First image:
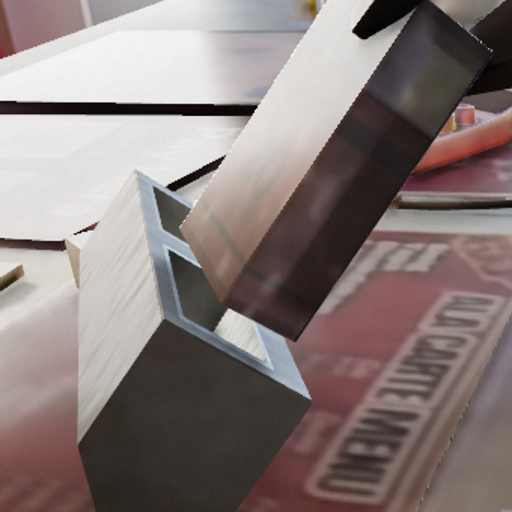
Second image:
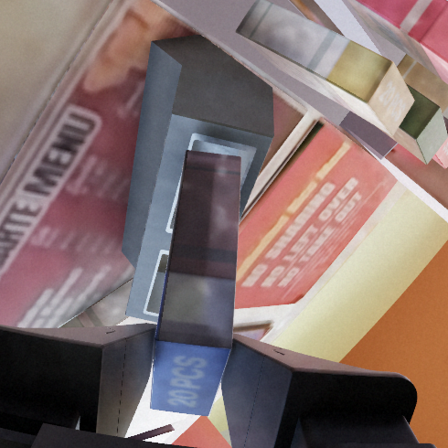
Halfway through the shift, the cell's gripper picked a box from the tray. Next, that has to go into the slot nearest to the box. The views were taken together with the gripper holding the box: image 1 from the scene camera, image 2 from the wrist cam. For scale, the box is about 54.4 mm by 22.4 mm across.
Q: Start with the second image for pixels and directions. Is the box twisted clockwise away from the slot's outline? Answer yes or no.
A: No
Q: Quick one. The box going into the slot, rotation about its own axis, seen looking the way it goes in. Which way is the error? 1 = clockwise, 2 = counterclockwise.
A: 2
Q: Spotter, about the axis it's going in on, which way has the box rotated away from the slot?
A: Counterclockwise
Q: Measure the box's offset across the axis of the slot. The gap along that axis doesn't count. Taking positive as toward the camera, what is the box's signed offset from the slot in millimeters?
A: +3 mm
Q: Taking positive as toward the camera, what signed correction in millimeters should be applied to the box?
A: -3 mm
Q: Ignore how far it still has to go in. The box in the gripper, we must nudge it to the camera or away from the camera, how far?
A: Away from the camera, 3 mm.
